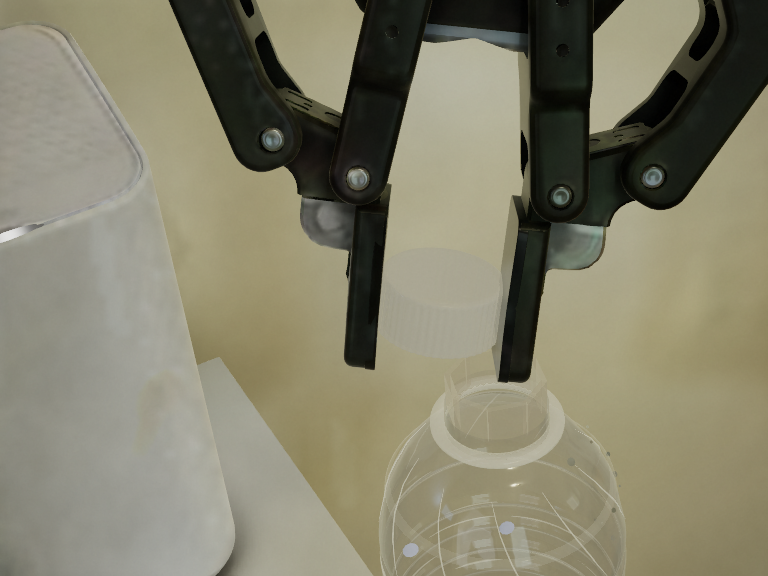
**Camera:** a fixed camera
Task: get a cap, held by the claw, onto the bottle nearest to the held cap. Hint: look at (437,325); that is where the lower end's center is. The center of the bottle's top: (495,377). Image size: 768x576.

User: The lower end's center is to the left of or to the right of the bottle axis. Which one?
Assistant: left

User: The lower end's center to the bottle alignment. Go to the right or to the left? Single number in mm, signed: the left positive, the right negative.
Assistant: -12.7

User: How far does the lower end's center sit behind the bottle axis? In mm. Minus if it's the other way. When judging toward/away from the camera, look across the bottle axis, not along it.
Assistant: +6.2
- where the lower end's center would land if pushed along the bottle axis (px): (439,363)
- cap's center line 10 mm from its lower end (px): (442,287)

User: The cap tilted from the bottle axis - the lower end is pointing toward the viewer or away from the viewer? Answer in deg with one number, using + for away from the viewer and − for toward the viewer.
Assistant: -7

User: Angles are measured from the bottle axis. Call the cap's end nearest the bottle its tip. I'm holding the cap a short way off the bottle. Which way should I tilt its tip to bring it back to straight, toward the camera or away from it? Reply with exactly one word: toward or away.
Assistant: away

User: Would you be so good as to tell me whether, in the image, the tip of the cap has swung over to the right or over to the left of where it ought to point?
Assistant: It has swung 10° over to the left.

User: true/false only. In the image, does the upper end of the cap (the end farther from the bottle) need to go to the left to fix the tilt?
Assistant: true
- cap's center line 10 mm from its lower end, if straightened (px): (434,290)
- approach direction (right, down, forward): [0.09, 0.81, 0.58]
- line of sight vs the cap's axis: 60°
